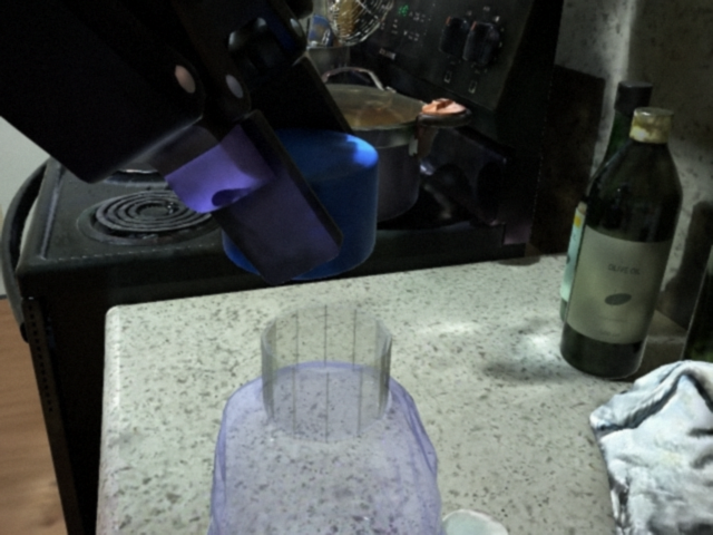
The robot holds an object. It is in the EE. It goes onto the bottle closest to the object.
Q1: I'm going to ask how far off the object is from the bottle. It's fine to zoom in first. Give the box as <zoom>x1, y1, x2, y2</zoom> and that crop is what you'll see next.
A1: <zoom>120, 155, 500, 535</zoom>
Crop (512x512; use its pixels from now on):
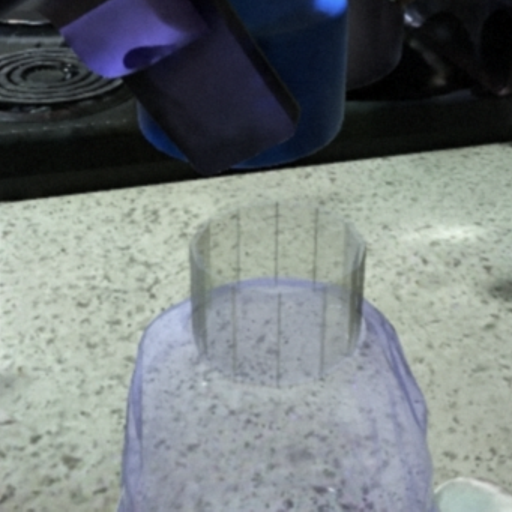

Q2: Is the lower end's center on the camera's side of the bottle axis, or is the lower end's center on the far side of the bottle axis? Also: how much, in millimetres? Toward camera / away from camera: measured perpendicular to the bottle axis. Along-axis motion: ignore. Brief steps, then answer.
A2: Lower end at (241, 119), bottle at (278, 243)
Gap along the axis ≈ 22.1 mm
Pushed straight on, it lands at (242, 212)
Its miss has a component of 30.5 px away from the camera
Scale that way ≈ 2.41 px/mm
Offset = 30.5 / 2.41 = 12.7 mm
=> 12.7 mm to the far side

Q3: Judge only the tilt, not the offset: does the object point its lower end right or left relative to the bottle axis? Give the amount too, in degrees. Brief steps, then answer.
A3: Lower end at (241, 119)
20 mm back along its center line: (240, 29)
If it were straight, that would be at (241, 26)
The difference has a component of 0.7 px left
At about 5.11 px/mm, that's 0.7 / 5.11 = 0.1 mm
Its upper end leans asin(0.1 / 20) = 0° that way
=> 0 degrees

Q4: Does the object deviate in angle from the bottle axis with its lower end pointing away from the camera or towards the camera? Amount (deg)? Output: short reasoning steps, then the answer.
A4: If it were straight, the object would be seen about 66° from end-on
It's seen about 62° from end-on
Its upper end leans 66 - 62 = 4° towards the camera, so its lower end points away from the camera
=> 4 degrees away

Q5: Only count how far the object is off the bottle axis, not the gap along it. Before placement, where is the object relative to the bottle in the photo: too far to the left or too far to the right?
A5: It's too far to the left.

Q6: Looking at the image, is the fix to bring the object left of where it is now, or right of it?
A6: The fix is to bring it right.
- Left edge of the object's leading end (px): (139, 119)
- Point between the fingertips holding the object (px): (280, 93)
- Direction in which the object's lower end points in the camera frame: [-0.03, 0.87, 0.50]
